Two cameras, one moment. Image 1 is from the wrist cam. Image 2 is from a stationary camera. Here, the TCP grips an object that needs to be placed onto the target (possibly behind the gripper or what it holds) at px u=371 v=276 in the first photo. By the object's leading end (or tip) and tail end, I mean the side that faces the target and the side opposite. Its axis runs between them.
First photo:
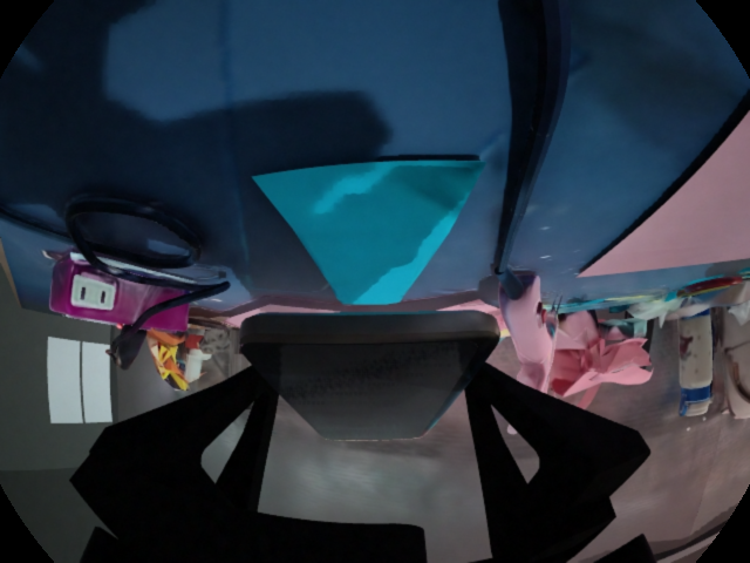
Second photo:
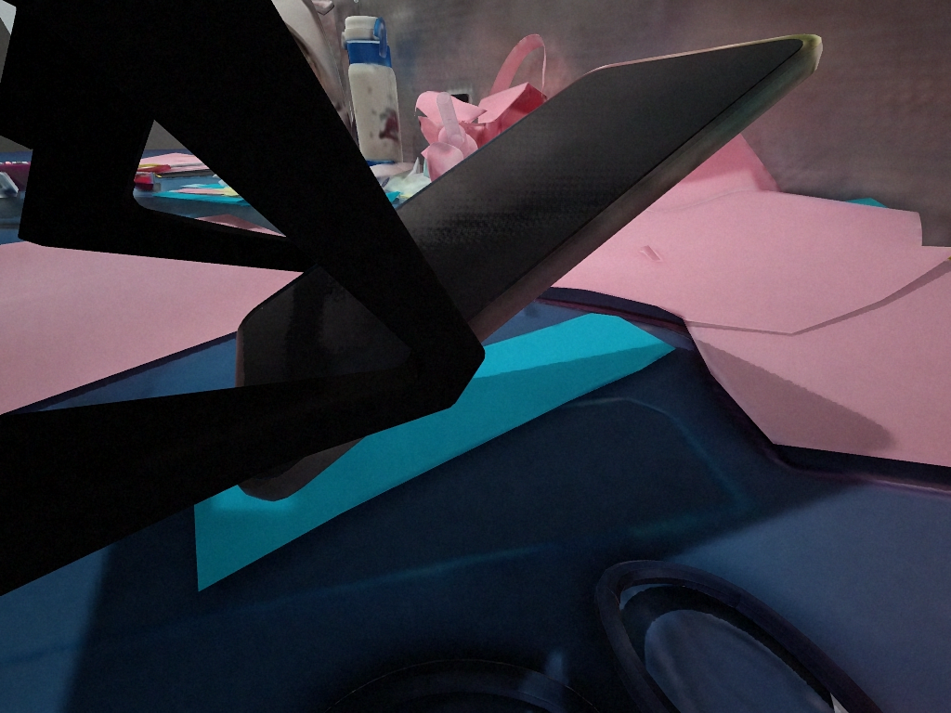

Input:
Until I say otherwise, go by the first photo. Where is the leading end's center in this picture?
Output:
(372,400)
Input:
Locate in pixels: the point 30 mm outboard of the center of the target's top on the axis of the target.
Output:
(371,332)
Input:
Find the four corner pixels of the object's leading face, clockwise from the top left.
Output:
(236,309), (502,303), (422,428), (324,430)
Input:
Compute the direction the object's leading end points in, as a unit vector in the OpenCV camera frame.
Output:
[-0.02, -0.77, 0.64]
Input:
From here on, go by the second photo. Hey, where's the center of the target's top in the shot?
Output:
(486,384)
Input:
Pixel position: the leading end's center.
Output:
(496,223)
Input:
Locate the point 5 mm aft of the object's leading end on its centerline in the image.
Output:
(490,208)
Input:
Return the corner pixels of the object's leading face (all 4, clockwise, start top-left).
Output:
(254,336), (596,91), (828,66), (271,520)
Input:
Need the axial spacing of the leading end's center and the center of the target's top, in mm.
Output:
66.0
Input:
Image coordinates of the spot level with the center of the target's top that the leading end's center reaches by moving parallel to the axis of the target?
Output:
(486,384)
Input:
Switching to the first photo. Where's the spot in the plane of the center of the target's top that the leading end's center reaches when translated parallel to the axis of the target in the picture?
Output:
(370,276)
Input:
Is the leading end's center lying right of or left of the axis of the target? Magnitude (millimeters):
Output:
0.1 mm left
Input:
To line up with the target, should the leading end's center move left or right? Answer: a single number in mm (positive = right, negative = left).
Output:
0.1
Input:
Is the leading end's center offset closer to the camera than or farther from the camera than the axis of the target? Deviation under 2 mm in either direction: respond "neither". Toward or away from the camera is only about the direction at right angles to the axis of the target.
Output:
neither
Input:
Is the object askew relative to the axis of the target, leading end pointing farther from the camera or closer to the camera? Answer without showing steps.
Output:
Farther
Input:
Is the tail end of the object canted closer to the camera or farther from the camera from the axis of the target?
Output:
Closer
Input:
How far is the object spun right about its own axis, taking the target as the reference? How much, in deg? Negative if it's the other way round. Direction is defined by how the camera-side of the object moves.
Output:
0
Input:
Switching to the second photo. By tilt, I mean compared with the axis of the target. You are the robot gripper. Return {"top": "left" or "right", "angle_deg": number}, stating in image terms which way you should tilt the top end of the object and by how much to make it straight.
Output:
{"top": "right", "angle_deg": 22}
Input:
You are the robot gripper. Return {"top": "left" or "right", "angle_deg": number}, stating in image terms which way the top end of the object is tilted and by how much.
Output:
{"top": "left", "angle_deg": 22}
